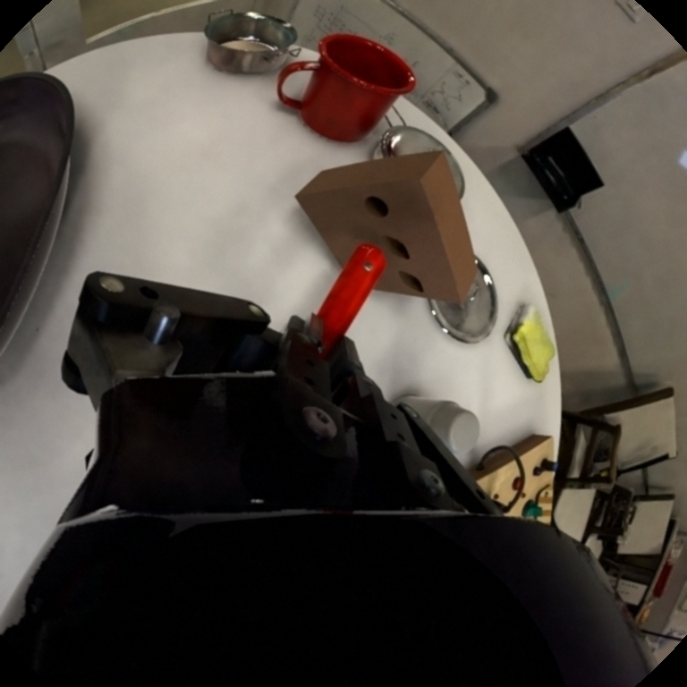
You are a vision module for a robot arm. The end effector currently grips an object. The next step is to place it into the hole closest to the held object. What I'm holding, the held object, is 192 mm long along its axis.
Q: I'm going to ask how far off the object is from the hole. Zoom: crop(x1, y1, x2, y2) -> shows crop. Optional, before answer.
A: crop(290, 170, 450, 330)
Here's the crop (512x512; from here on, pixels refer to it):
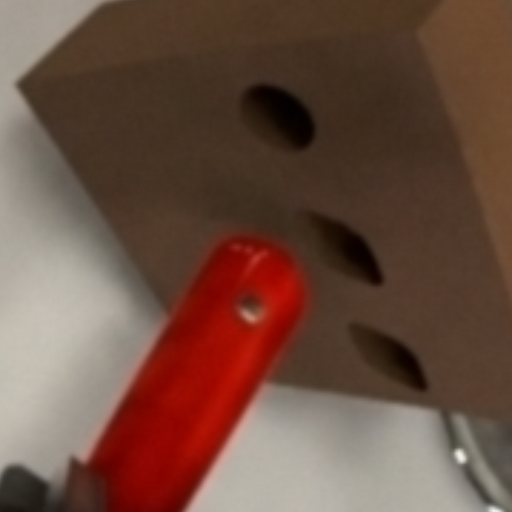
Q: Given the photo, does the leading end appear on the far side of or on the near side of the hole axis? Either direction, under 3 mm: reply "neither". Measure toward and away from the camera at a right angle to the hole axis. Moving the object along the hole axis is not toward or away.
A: neither
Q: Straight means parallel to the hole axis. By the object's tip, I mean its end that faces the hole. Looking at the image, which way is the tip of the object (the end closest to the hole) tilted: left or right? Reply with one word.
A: left
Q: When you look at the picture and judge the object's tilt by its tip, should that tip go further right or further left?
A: The tip should go further right.
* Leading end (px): (277, 250)
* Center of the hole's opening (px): (338, 247)
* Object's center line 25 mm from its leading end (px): (212, 357)
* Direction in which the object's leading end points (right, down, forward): [0.47, -0.83, 0.28]
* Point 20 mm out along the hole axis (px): (287, 322)
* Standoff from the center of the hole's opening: 10 mm
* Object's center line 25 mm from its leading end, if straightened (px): (205, 350)
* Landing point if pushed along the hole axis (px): (302, 216)
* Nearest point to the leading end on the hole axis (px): (314, 282)
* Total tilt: 3.9°
